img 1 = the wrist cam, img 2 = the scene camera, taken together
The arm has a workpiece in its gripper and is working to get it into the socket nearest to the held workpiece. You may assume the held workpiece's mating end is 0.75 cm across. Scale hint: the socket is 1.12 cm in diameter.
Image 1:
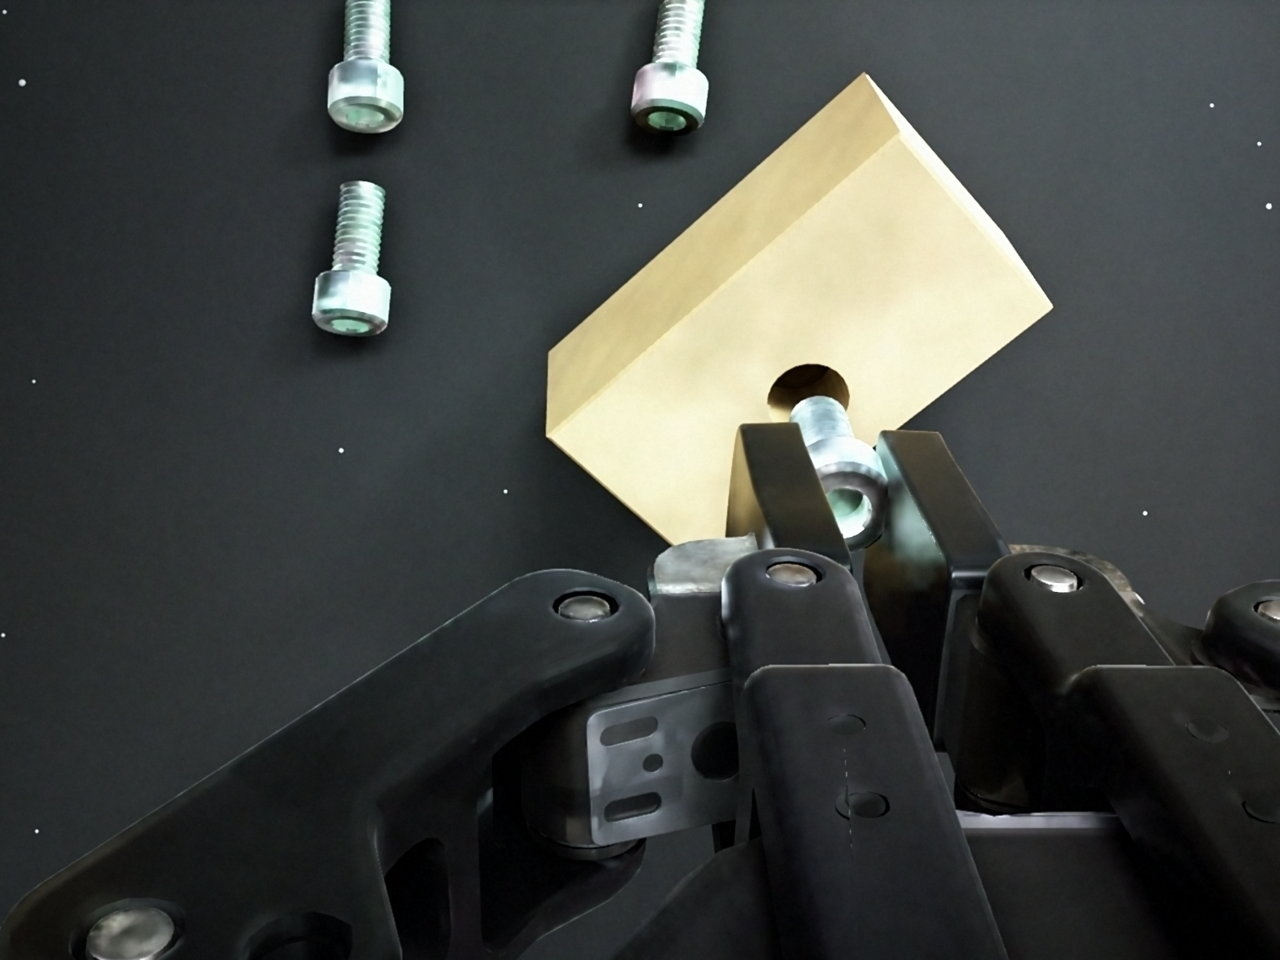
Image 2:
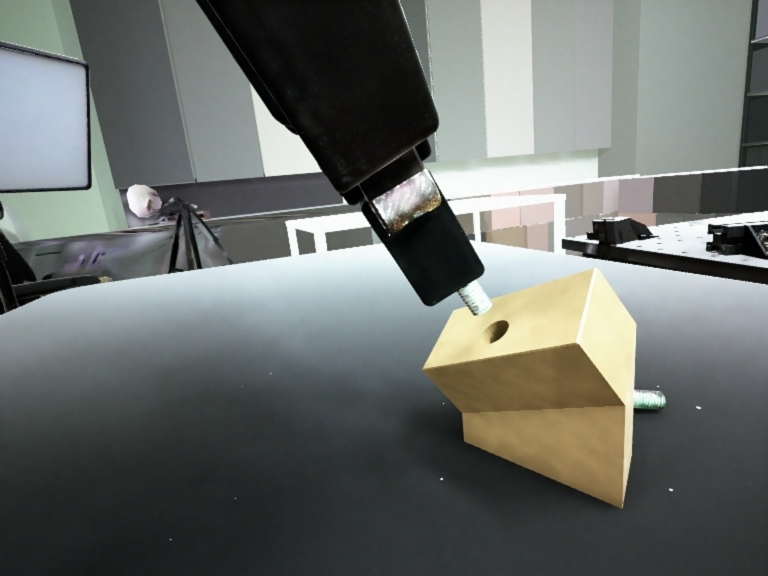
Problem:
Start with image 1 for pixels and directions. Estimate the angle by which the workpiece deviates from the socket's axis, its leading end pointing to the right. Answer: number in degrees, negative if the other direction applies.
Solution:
0
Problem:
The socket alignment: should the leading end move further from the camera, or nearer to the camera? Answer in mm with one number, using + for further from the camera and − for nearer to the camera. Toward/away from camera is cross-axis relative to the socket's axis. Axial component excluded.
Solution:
1.9
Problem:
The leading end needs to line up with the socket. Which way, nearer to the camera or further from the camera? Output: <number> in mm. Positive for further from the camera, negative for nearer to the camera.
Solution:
1.9
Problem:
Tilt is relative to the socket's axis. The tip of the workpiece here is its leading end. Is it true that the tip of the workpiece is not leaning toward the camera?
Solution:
Yes
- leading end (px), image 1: x=817, y=423
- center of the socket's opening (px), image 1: x=808, y=400
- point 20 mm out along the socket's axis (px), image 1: x=831, y=478
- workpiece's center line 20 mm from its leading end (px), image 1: x=838, y=496
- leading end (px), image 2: x=482, y=308
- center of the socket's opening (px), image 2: x=494, y=332
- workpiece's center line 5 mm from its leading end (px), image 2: x=474, y=296
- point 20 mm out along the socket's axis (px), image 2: x=459, y=290
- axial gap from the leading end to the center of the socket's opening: 9.6 mm
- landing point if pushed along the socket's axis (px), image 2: x=498, y=328
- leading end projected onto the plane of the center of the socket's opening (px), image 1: x=807, y=387
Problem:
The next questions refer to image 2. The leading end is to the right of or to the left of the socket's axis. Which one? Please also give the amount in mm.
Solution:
right, 1.9 mm
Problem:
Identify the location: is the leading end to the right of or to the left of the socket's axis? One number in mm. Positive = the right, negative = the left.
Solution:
1.9
